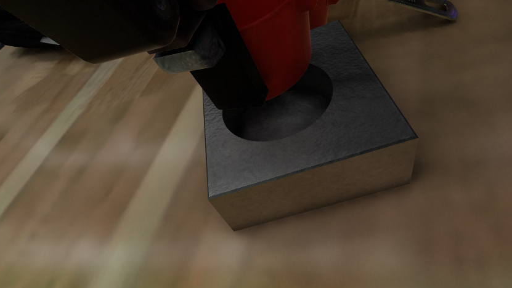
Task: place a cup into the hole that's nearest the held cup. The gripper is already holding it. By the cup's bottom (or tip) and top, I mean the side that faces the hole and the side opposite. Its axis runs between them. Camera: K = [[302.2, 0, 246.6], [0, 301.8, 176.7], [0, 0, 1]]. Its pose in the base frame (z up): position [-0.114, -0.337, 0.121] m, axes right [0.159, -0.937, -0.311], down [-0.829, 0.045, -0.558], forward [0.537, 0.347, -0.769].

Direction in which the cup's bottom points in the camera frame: [0.28, 0.50, 0.82]

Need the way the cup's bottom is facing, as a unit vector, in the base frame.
[0.07, 0.04, -1.00]

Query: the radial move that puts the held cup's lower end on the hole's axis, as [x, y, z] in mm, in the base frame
[-8.9, -6.7, 0.0]
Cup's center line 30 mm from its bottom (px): (236, 3)
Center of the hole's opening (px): (274, 98)
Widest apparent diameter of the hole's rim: 115 px
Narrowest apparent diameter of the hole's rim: 73 px

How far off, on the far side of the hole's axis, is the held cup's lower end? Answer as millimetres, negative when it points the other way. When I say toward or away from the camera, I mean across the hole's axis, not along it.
11

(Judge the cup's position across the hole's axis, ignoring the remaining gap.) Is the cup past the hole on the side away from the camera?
Yes
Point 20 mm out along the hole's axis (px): (263, 61)
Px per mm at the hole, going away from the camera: 1.4

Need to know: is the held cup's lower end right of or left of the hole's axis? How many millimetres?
Left, 3 mm

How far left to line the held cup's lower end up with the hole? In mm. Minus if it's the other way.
-3

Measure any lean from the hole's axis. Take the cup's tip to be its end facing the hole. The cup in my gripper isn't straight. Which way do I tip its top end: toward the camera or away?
Away from the camera.

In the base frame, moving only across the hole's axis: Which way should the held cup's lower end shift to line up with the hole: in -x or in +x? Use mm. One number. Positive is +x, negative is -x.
-9
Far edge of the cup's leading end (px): (246, 36)
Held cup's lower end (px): (256, 66)
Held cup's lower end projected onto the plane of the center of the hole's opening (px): (263, 87)
